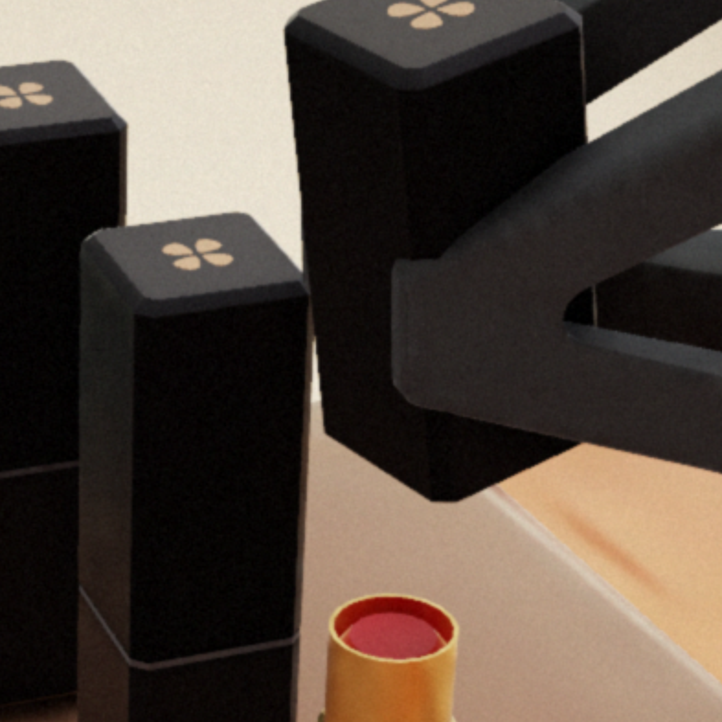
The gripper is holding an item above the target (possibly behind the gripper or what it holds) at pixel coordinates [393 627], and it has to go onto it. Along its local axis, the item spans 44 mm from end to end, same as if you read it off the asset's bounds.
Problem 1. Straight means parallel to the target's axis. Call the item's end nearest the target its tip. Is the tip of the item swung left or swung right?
It's swung right.
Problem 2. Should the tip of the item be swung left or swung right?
It should be swung left.
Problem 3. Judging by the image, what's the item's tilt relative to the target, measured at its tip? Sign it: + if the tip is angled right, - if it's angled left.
7°
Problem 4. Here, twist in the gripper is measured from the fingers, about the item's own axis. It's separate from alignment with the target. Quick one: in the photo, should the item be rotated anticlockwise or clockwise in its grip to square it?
It should be rotated clockwise in its grip.
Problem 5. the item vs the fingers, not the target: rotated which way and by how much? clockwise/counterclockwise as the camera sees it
counterclockwise, 13°
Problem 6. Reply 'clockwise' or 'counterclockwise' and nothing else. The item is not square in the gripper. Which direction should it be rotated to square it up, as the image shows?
clockwise
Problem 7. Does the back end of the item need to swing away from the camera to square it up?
Yes
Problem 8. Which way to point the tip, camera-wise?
Toward the camera.
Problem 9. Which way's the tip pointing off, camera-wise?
Away from the camera.
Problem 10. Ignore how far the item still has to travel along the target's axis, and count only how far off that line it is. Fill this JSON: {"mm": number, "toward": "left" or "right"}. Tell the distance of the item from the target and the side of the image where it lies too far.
{"mm": 5.5, "toward": "right"}
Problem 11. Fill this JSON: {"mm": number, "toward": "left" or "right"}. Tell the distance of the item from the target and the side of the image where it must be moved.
{"mm": 5.5, "toward": "left"}
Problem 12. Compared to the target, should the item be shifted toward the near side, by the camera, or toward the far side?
Toward the far side, 1.2 mm.
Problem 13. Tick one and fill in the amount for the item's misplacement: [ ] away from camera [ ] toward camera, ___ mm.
Toward camera, 1.2 mm
